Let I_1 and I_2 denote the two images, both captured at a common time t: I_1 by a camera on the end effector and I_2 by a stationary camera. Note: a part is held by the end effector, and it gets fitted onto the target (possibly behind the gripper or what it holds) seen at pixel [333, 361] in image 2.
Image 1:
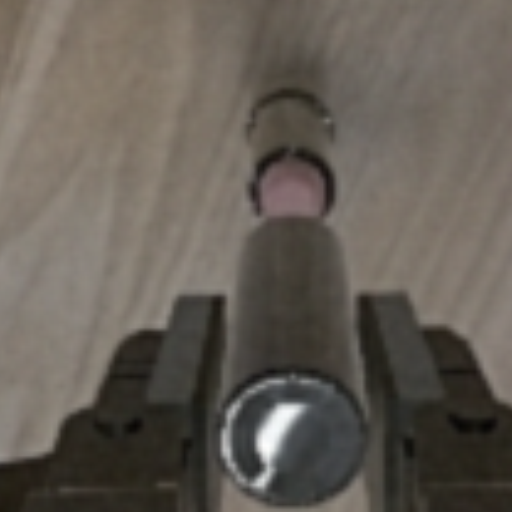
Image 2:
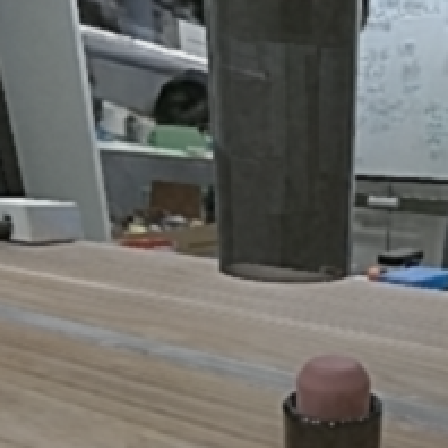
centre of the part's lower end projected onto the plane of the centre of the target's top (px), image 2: (288, 358)

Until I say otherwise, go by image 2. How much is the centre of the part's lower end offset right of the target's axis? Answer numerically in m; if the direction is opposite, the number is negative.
-0.0070

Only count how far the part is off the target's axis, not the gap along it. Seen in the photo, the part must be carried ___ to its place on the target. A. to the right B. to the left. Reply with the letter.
A
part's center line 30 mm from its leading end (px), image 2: (283, 10)
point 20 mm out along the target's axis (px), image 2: (336, 221)
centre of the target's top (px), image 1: (292, 202)
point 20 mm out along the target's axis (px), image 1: (293, 242)
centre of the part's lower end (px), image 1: (293, 268)
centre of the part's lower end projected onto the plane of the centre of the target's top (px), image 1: (292, 240)
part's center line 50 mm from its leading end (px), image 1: (292, 415)
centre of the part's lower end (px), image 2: (286, 271)

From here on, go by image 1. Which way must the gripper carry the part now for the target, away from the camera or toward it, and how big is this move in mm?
Toward the camera, 7.1 mm.

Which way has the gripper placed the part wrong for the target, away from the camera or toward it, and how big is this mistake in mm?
Away from the camera, 7.1 mm.
